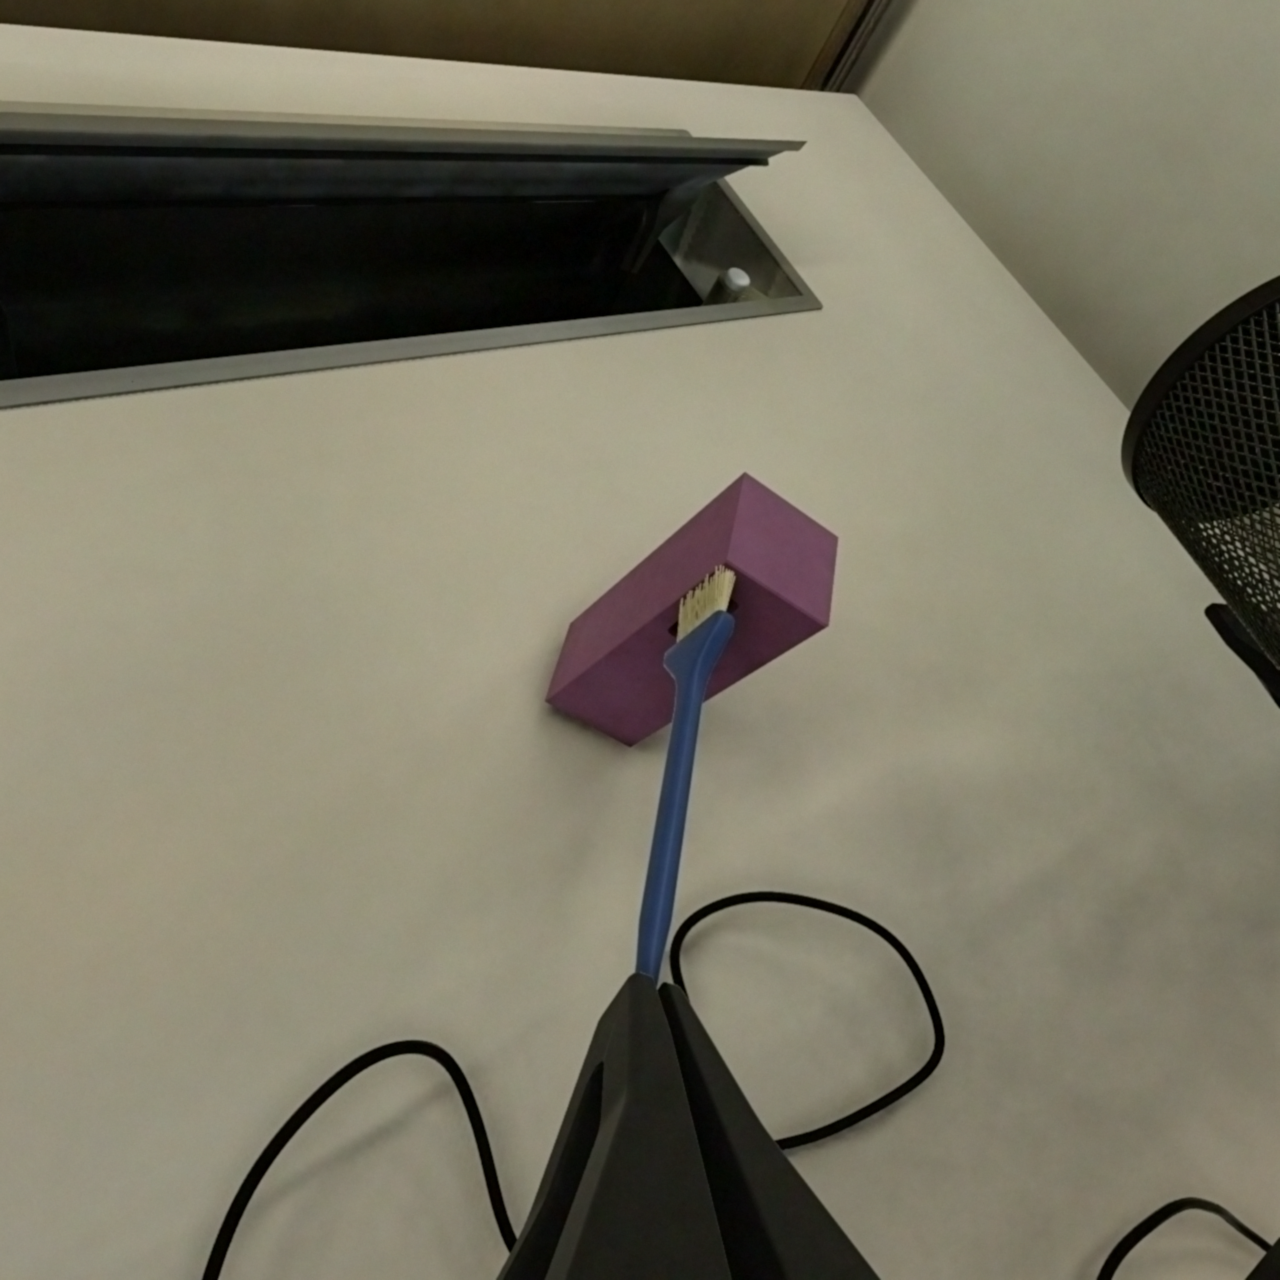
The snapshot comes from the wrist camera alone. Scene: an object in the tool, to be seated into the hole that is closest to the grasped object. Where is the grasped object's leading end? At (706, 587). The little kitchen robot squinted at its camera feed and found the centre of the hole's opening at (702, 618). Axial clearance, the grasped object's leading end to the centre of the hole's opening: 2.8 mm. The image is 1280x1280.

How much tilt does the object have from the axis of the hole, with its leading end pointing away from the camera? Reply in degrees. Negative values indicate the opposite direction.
7

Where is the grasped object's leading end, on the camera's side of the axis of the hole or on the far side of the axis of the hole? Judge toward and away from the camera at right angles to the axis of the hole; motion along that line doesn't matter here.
Camera's side

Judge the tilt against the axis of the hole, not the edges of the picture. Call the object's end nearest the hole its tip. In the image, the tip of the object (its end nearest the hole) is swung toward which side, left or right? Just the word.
left

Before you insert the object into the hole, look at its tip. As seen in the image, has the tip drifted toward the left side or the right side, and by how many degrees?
The left side, 2 degrees

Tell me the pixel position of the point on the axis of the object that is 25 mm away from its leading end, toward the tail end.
(694, 662)

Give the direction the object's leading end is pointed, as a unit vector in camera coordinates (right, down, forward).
[0.16, -0.71, 0.69]

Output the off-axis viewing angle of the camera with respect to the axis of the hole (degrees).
51

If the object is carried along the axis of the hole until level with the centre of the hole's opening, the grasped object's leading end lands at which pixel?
(708, 579)

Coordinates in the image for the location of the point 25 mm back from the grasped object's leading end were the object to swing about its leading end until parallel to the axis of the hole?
(688, 669)
